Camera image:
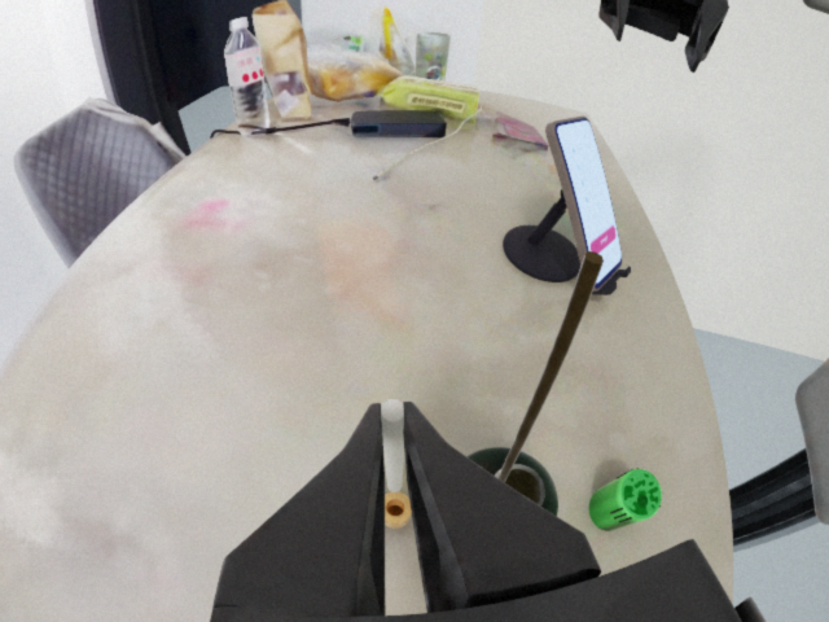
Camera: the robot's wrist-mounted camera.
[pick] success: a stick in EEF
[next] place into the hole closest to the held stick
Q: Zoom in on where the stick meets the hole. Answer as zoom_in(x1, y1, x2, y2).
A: zoom_in(310, 420, 440, 550)
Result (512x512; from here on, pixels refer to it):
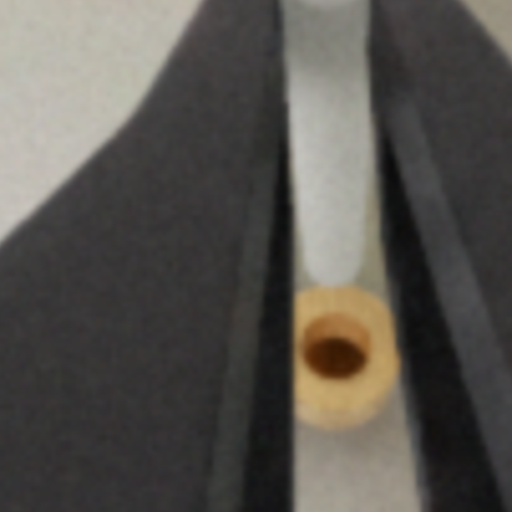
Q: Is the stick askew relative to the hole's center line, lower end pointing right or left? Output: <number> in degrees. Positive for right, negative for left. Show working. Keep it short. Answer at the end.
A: Lower end at [333, 261]
50 mm back along its center line: [330, 163]
If it were straight, that would be at [335, 161]
The difference has a component of 4.3 px left
At about 9.13 px/mm, that's 4.3 / 9.13 = 0.5 mm
Its tail end leans asin(0.5 / 50) = 1° that way, so its lower end points right
Answer: 1
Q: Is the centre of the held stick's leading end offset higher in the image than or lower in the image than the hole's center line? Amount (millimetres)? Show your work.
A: Lower end at [333, 261], hole at [335, 346]
Gap along the axis ≈ 24.7 mm
Pushed straight in, it lands at [332, 295]
Its miss has a component of 50.5 px up in the image
Scale that way ≈ 6.1 px/mm
Offset = 50.5 / 6.1 = 8.3 mm
Answer: Higher, 8.3 mm
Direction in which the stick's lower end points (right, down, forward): [-0.04, 0.64, 0.76]
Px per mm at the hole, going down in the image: 6.1
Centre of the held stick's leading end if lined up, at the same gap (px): [336, 318]
